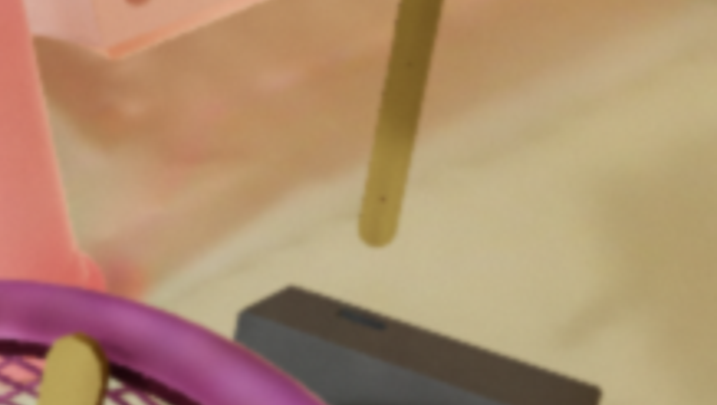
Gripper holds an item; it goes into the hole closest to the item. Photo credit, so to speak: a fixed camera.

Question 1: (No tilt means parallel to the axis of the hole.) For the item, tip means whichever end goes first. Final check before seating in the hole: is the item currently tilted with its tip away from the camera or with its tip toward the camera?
It is tilted with its tip 7.5° away from the camera.
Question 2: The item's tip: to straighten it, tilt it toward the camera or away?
Toward, by 7.5°.
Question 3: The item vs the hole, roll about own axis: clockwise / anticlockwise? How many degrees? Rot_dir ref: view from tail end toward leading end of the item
Can't tell exactly from this view: probably between 15.0° anticlockwise and 56.0° anticlockwise. A closer look or another angle would help.
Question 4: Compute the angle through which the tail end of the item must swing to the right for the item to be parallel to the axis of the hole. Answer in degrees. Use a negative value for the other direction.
1.0
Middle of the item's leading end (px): (373, 245)
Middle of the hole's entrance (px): (361, 319)
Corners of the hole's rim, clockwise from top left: (333, 314), (341, 309), (389, 325), (381, 330)
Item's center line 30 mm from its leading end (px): (410, 55)
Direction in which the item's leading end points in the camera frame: [-0.09, 0.94, 0.33]
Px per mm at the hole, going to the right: 6.6
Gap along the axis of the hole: 12.2 mm
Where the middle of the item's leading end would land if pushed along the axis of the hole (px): (357, 318)
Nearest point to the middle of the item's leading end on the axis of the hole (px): (377, 246)
